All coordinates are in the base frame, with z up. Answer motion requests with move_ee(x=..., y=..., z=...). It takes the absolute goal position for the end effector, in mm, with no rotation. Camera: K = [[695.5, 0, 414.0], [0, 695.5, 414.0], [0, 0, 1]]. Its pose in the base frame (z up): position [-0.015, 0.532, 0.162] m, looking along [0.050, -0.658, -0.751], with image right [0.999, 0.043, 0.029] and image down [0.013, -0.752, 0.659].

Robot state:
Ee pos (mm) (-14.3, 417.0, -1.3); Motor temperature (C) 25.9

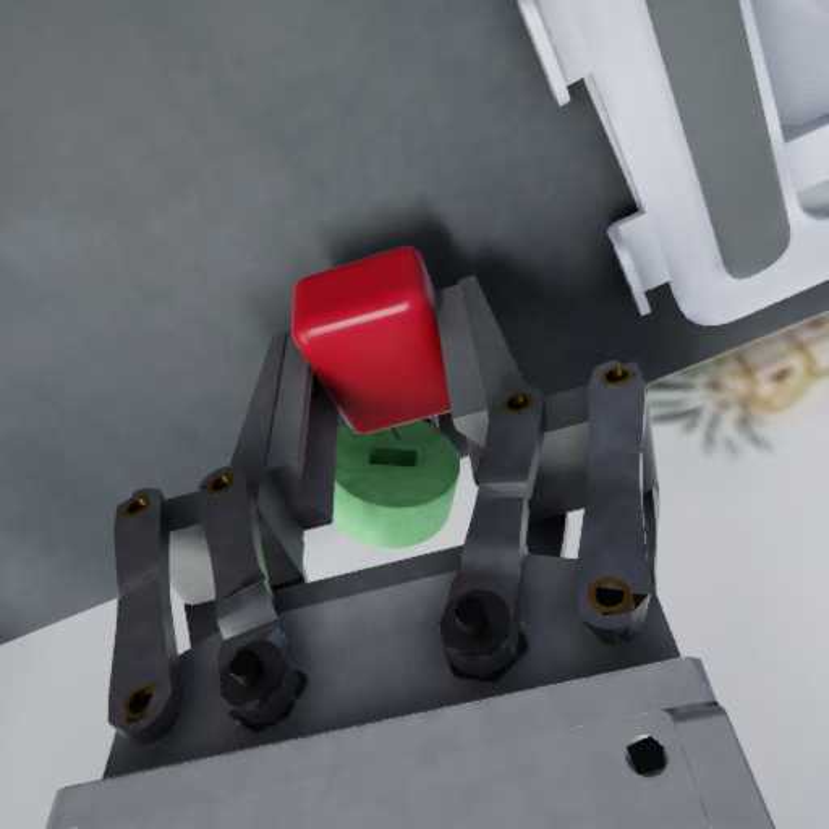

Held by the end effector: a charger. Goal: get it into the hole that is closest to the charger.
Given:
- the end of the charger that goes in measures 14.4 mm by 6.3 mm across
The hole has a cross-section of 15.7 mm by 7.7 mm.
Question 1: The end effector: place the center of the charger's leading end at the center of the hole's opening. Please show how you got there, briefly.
Now at (-14.3, 417.0, -1.3)
Move by (-7.6, -10.6, 2.5)
x: -14.3 - 7.6 = -21.9
y: 417.0 - 10.6 = 406.4
z: -1.3 + 2.5 = 1.2
=> move_ee(x=-21.9, y=406.4, z=1.2)
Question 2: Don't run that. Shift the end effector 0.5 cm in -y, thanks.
move_ee(x=-14.3, y=412.0, z=-1.3)
